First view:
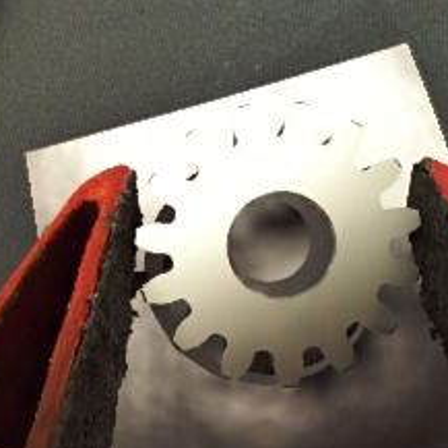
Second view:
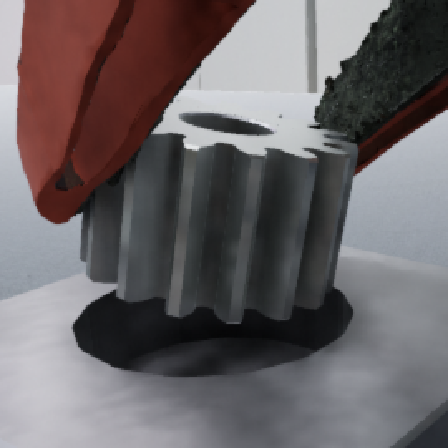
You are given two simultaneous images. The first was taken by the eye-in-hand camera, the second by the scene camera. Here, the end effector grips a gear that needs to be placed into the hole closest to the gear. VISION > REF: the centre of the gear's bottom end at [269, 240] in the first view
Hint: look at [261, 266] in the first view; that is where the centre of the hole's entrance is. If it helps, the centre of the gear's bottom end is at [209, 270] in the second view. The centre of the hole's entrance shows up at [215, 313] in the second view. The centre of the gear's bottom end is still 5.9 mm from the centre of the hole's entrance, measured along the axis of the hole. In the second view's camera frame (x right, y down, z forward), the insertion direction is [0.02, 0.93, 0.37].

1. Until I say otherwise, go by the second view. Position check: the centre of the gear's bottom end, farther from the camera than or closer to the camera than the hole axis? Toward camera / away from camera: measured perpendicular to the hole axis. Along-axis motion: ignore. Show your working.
Leading end at [209, 270], hole at [215, 313]
Gap along the axis ≈ 5.9 mm
Pushed straight in, it lands at [211, 302]
Its miss has a component of 10.8 px farther from the camera
Scale that way ≈ 2.21 px/mm
Offset = 10.8 / 2.21 = 4.9 mm
Answer: farther

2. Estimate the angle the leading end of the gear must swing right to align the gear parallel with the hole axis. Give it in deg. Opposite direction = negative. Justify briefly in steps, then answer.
Leading end at [209, 270]
20 mm back along its center line: [223, 155]
If it were straight, that would be at [200, 153]
The difference has a component of 22.8 px right
At about 6.25 px/mm, that's 22.8 / 6.25 = 3.6 mm
Its tail end leans asin(3.6 / 20) = 10° that way, so its leading end points left
Answer: 10

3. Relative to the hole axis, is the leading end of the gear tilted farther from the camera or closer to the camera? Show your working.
If it were straight, the gear would be seen about 71° from end-on
It's seen about 69° from end-on
Its tail end leans 71 - 69 = 2° closer to the camera, so its leading end points farther from the camera
Answer: farther

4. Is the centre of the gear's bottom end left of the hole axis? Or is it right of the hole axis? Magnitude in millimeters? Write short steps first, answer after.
Leading end at [209, 270], hole at [215, 313]
Gap along the axis ≈ 5.9 mm
Pushed straight in, it lands at [211, 302]
Its miss has a component of 3.1 px left
Scale that way ≈ 5.91 px/mm
Offset = 3.1 / 5.91 = 0.5 mm
Answer: left, 0.5 mm
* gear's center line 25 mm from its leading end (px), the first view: [281, 245]
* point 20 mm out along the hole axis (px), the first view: [250, 260]
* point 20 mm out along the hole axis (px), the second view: [207, 196]
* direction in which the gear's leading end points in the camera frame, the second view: [-0.17, 0.91, 0.37]
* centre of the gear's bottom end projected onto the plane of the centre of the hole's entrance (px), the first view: [271, 243]
